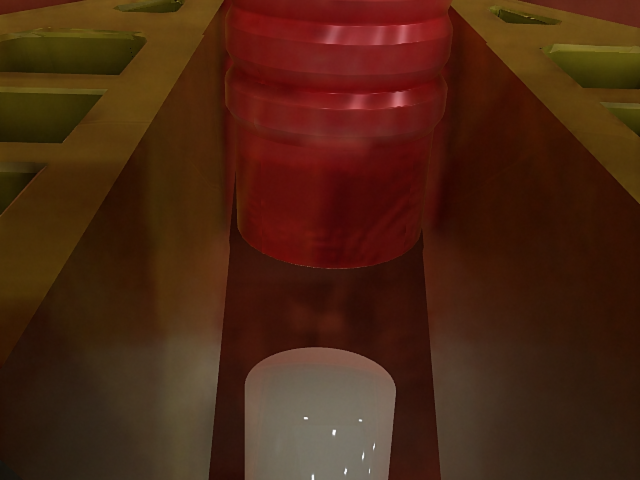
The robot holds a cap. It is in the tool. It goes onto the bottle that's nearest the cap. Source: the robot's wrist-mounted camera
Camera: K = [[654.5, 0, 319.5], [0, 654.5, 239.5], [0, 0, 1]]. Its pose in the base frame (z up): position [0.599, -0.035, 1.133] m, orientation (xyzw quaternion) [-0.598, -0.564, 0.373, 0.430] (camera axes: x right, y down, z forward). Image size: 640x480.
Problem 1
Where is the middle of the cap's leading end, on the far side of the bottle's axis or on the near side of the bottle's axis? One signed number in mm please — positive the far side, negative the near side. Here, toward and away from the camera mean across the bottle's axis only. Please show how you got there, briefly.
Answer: Bottom at (328, 226), bottle at (320, 383)
Gap along the axis ≈ 19.8 mm
Pushed straight on, it lands at (321, 376)
Its miss has a component of 7.8 px to the far side
Scale that way ≈ 4.46 px/mm
Offset = 7.8 / 4.46 = 1.7 mm
Final answer: 1.7
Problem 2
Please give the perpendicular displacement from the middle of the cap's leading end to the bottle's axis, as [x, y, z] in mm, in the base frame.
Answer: [1.7, -0.3, 0.0]
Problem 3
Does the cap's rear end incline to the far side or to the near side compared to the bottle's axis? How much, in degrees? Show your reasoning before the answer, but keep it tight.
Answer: Bottom at (328, 226)
20 mm back along its center line: (337, 47)
If it were straight, that would be at (337, 43)
The difference has a component of 1.8 px to the near side
At about 0.71 px/mm, that's 1.8 / 0.71 = 2.5 mm
Its rear end leans asin(2.5 / 20) = 7° that way, so its bottom points to the far side
Final answer: 7° to the near side
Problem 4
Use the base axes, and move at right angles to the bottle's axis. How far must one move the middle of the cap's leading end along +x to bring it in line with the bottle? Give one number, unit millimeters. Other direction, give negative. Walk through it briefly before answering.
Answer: Move right ≈ -0.1 mm, along [0.11, 0.99, 0.00]
Move to the far side ≈ -1.7 mm, along [-0.99, 0.11, 0.00]
x: -0.1 × 0.11 + -1.7 × -0.99 = 1.7 mm
Final answer: 1.7
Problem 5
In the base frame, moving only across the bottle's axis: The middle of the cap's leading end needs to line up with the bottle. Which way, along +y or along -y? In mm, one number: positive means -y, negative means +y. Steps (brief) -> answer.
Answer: Move right ≈ -0.1 mm, along [0.11, 0.99, 0.00]
Move to the far side ≈ -1.7 mm, along [-0.99, 0.11, 0.00]
y: -0.1 × 0.99 + -1.7 × 0.11 = -0.3 mm
Final answer: 0.3
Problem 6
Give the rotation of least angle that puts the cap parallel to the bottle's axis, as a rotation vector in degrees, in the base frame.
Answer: [-1, -7, 0]
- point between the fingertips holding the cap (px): (331, 35)
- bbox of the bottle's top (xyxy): [243, 345, 396, 430]
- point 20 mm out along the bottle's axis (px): (327, 229)
